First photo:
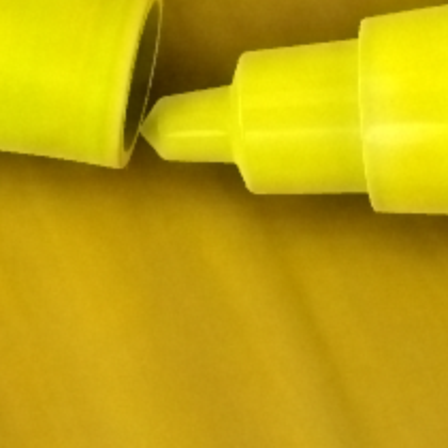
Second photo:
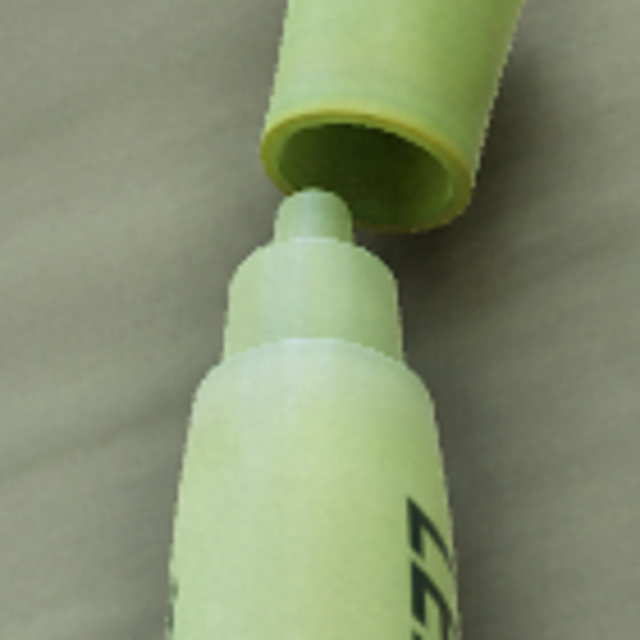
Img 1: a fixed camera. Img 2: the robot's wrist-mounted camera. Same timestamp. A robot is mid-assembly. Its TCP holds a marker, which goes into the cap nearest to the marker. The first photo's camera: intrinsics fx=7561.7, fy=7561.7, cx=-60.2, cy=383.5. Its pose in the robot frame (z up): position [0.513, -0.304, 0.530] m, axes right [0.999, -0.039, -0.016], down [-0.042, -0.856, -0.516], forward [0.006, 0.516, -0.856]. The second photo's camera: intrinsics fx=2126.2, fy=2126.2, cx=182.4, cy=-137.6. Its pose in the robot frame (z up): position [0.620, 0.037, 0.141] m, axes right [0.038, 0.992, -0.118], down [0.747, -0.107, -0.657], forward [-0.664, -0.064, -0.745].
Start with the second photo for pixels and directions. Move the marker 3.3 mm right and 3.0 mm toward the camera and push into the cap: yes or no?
No. Swing the marker's rear end 10.3 degrees left and 11.1 degrees away from the camera, pivoting on its leading end. Then make that move, and slide it straight in.
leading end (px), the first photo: [138, 130]
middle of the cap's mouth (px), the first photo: [141, 76]
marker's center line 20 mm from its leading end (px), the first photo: [379, 114]
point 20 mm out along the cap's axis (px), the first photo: [378, 123]
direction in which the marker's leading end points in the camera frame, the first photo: [-0.99, 0.06, 0.16]
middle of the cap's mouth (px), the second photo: [364, 174]
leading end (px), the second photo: [313, 192]
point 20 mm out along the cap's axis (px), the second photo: [307, 425]
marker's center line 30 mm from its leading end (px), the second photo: [312, 555]
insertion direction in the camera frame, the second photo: [0.24, -0.75, 0.62]
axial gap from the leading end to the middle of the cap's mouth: 0.7 mm
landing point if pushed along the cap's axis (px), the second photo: [315, 184]
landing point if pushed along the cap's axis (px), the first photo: [130, 128]
